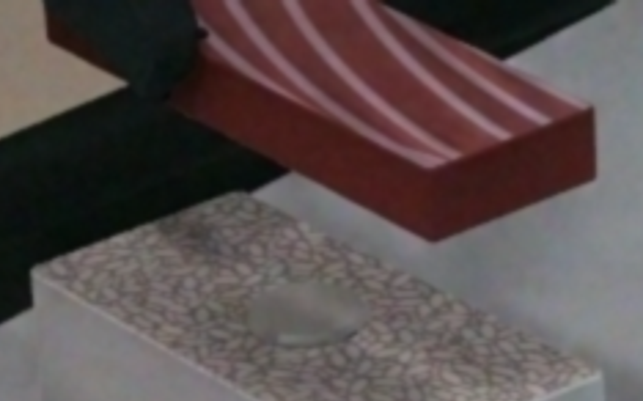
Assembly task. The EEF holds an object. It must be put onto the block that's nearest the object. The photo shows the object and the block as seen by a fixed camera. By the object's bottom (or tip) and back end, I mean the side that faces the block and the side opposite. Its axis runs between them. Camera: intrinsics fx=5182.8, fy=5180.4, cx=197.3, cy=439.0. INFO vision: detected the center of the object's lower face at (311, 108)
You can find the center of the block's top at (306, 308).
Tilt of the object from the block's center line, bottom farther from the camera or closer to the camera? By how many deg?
Farther, 1°
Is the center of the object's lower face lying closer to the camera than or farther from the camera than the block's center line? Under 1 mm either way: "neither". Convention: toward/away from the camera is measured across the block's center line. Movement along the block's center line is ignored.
Closer
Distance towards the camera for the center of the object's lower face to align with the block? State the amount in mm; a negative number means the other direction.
-3
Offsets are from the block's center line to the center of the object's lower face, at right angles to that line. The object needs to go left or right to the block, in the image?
Left
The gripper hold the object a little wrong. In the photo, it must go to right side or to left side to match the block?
Left side
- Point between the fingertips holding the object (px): (270, 63)
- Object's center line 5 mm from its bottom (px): (309, 70)
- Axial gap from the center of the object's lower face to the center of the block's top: 28 mm
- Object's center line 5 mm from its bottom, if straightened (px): (309, 70)
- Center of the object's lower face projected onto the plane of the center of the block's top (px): (321, 319)
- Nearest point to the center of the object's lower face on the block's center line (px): (295, 97)
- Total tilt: 1°
